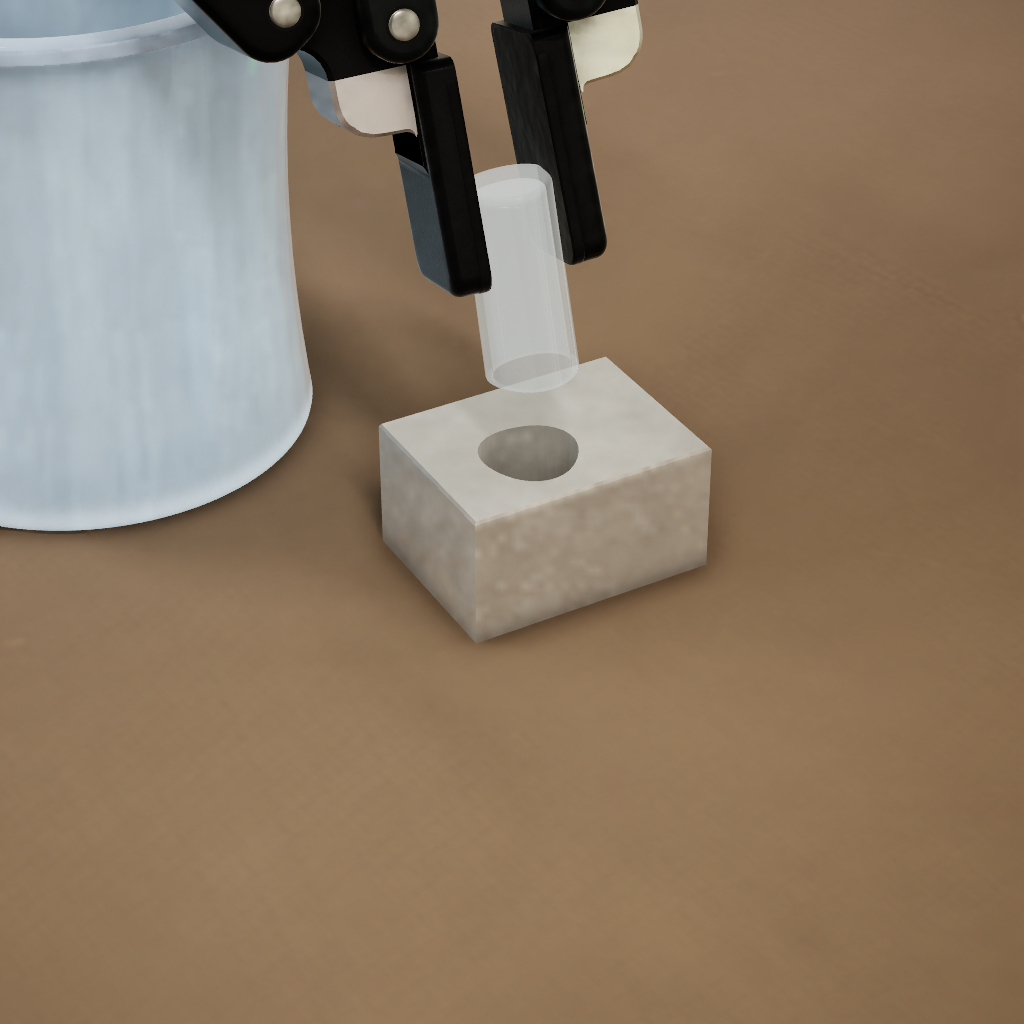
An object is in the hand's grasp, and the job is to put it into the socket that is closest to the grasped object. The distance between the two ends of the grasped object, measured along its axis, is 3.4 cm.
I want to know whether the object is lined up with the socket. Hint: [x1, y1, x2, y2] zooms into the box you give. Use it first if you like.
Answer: [340, 130, 750, 540]
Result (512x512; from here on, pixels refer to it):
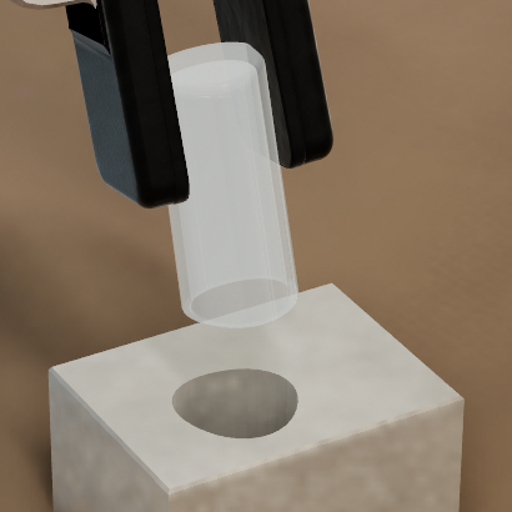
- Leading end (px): [242, 302]
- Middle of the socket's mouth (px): [237, 402]
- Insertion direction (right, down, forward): [0.00, 0.82, 0.57]
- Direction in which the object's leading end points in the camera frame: [0.13, 0.87, 0.48]
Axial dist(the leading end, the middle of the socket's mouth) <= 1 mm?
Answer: No
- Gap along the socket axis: 16 mm
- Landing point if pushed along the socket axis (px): [242, 403]
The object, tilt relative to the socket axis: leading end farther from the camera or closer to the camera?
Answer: Closer
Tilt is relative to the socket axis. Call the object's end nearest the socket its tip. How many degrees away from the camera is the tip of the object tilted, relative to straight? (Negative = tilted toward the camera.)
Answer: -6°
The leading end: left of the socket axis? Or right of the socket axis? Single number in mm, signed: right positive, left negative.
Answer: 1
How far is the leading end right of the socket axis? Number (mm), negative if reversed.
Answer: 1
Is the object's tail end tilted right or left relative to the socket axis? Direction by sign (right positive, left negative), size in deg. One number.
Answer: -7
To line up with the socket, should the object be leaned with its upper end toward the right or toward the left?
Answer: Its upper end should be leaned toward the right.
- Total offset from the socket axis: 1 mm
